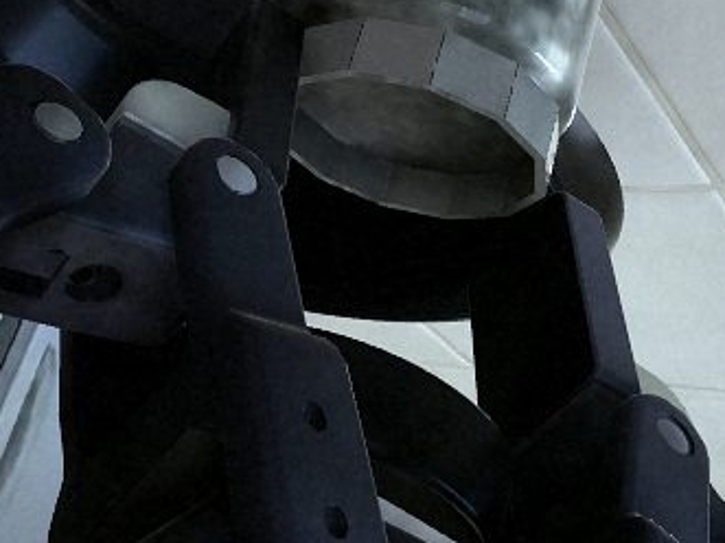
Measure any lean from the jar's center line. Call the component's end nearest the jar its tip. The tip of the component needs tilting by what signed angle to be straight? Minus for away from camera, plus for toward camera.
+12°
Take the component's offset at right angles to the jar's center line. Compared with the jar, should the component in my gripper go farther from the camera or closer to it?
It should go farther from the camera.
